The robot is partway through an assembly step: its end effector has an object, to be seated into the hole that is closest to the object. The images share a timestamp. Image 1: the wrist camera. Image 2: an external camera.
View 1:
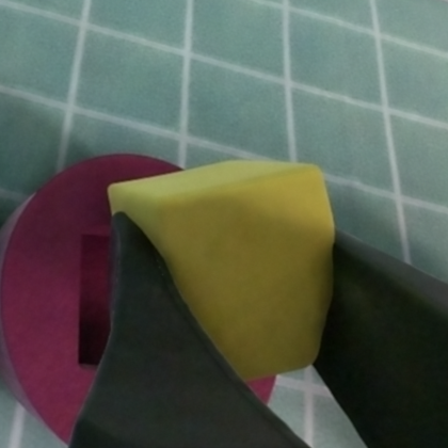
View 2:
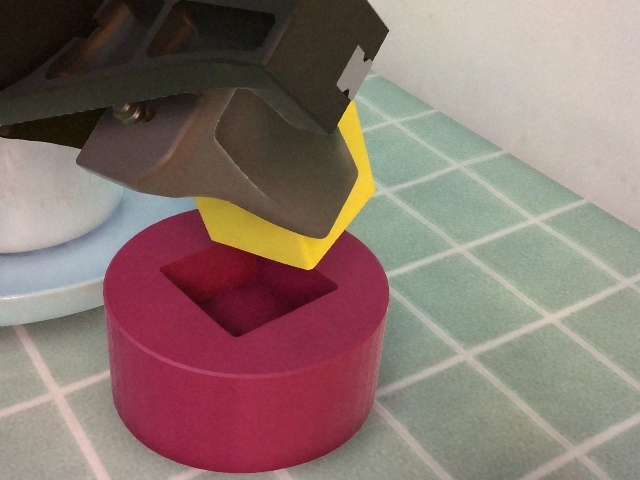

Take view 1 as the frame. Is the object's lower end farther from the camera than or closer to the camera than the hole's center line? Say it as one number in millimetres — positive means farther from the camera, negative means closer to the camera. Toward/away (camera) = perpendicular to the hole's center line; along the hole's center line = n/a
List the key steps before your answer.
View 1: leading end at (185, 240), hole at (145, 296)
View 2: leading end at (292, 214), hole at (248, 278)
Let g be the gap along the axis, d the offset away from view 1's camera, and s the offset downward in view 1
s ≈ -11.9 mm
In view 1 it looks 11.4 mm out along the axis: 0.42 g + 0.9 d + 0.08 s = 11.4
In view 2 it looks 17.9 mm out along the axis: 0.8 g - 0.38 d - 0.47 s = 17.9
Solving: g = 17.9 mm, d = 5.4 mm
=> 5.4

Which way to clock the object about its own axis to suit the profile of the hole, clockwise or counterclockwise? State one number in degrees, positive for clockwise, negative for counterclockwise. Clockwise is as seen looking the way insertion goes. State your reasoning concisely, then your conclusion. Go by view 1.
Across its leading end, its midline runs from (171, 170) to (200, 313)
Matched to the hole, that would run from (189, 170) to (180, 314)
So it's rolled about 16° counterclockwise
=> 16

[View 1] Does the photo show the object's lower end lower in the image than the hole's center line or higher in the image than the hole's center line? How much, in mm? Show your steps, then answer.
Leading end at (185, 240), hole at (145, 296)
Gap along the axis ≈ 18.0 mm
Pushed straight in, it lands at (152, 248)
Its miss has a component of 47.4 px up in the image
Scale that way ≈ 3.99 px/mm
Offset = 47.4 / 3.99 = 11.9 mm
=> 11.9 mm higher

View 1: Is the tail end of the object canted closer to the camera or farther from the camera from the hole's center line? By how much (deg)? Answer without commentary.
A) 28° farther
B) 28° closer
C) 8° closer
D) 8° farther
C

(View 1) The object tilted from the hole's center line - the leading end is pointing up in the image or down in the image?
Up

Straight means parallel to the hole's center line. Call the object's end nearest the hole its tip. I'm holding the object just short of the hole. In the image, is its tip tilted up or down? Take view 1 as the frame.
Up
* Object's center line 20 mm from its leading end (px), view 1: (226, 257)
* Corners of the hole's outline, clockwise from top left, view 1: (80, 219), (203, 234), (216, 381), (77, 370)
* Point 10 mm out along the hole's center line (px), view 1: (162, 296)
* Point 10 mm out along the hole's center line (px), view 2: (249, 248)
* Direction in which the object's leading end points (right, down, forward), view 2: [0.20, 0.73, 0.65]
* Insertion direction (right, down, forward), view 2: [-0.07, 0.82, 0.56]
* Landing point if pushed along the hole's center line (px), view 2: (289, 267)

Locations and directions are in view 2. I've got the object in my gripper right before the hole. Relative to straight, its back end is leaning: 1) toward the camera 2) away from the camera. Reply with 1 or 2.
1
